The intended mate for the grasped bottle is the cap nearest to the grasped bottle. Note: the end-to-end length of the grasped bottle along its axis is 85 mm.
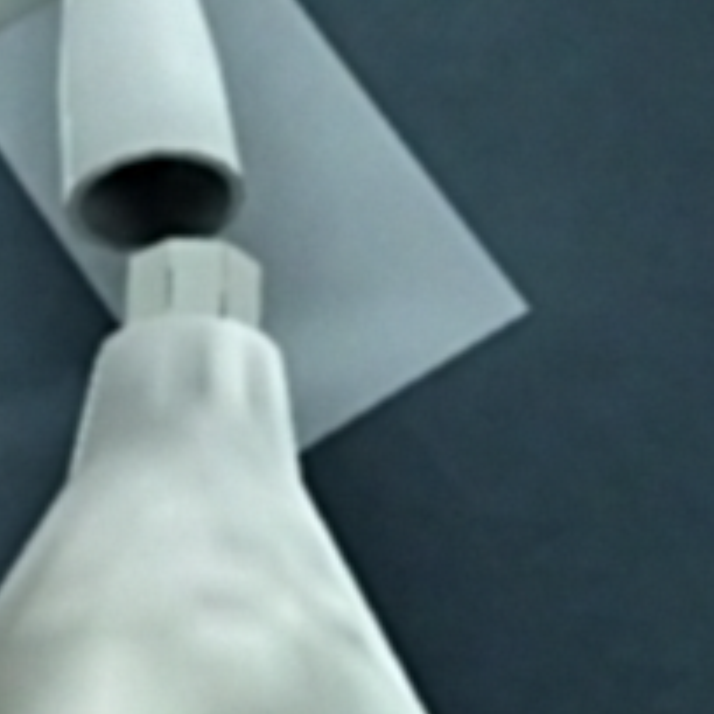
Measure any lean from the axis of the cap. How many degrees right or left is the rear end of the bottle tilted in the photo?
8° left.
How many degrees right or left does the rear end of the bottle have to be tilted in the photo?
8° right.
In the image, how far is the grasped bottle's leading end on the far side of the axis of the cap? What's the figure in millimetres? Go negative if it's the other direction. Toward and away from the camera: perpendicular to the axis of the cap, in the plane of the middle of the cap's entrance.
1
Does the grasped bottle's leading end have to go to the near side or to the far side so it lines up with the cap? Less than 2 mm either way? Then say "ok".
ok
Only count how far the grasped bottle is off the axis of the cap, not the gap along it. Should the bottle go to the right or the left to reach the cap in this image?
The left
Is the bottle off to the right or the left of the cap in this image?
The right
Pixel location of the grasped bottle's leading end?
(193, 275)
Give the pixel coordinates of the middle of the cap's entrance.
(155, 202)
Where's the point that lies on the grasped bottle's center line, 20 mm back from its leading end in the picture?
(185, 480)
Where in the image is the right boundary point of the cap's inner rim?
(232, 192)
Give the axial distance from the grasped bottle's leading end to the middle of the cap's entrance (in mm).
7 mm
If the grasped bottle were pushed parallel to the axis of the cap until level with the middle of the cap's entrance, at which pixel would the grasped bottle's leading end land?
(184, 203)
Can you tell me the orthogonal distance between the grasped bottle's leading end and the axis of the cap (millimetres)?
3 mm
